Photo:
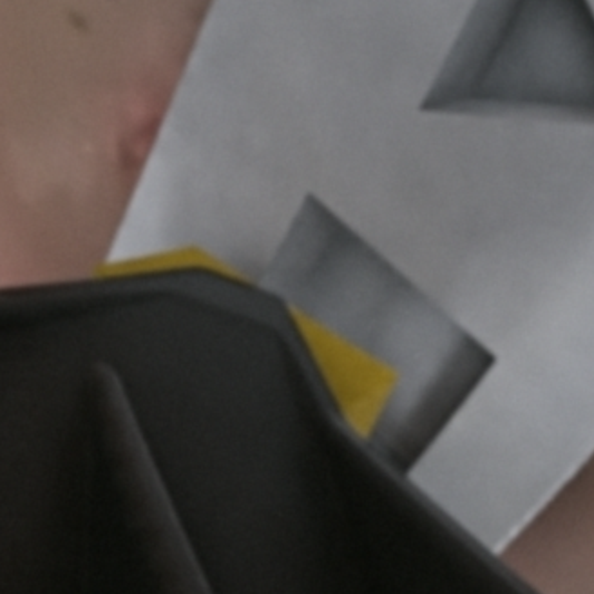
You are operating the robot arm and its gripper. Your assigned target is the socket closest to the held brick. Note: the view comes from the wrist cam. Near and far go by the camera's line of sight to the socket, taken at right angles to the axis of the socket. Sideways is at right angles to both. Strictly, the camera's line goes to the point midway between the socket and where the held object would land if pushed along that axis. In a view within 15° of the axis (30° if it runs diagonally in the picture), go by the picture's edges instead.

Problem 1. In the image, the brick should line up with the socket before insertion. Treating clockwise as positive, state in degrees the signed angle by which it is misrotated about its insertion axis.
-10°

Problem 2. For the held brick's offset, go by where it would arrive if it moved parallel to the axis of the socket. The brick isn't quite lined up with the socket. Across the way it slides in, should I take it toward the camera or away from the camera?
toward

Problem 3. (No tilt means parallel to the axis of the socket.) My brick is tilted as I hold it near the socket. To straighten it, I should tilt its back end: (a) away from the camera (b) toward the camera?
a
